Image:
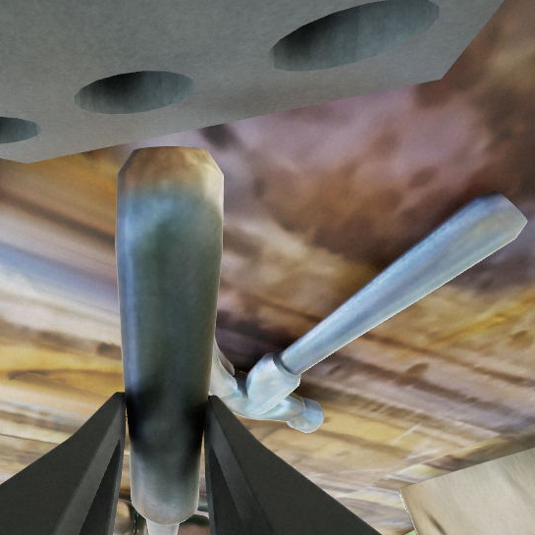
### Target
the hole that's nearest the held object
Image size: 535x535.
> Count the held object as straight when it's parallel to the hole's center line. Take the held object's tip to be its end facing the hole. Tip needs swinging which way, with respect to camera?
Away from the camera.

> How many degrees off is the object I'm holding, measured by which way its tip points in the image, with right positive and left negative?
6°

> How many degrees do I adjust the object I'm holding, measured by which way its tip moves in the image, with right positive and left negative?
-6°

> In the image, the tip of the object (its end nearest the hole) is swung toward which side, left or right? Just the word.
right

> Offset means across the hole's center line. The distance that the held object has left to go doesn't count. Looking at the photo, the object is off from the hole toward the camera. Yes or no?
No

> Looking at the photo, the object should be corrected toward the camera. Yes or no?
Yes

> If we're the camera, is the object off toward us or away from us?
away from us

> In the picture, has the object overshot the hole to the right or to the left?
It has overshot to the right.

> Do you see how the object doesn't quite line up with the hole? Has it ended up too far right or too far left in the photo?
It's ended up too far right.
